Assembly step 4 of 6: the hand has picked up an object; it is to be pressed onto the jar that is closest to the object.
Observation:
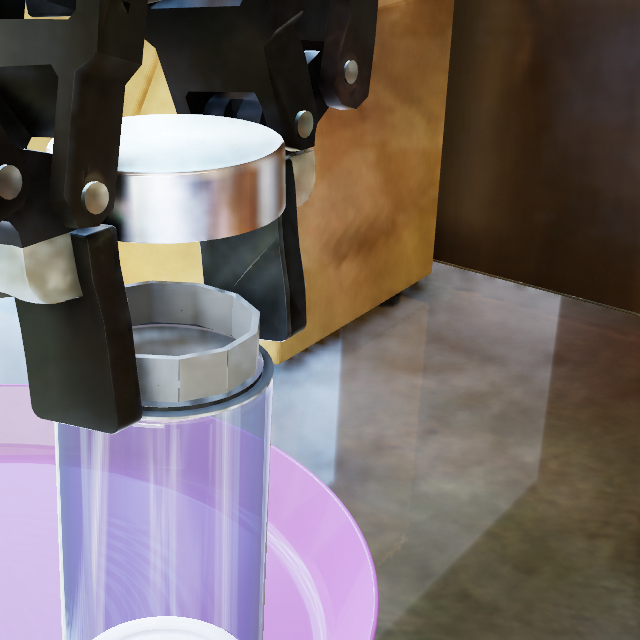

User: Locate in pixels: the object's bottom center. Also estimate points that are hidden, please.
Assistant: [169, 206]
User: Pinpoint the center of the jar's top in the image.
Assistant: [164, 317]
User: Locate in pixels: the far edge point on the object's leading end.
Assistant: [169, 174]
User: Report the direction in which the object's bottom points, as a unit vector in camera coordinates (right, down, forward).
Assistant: [-0.01, 0.93, 0.38]
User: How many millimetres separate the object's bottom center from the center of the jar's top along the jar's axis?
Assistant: 22.7 mm
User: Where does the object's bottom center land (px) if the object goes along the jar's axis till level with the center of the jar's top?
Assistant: [168, 317]
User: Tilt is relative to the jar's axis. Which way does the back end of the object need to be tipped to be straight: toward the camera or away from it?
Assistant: The back end needs to be tipped toward the camera.
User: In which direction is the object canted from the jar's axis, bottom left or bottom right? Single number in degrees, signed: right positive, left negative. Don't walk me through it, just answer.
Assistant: 2
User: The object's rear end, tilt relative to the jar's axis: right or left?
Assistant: Left
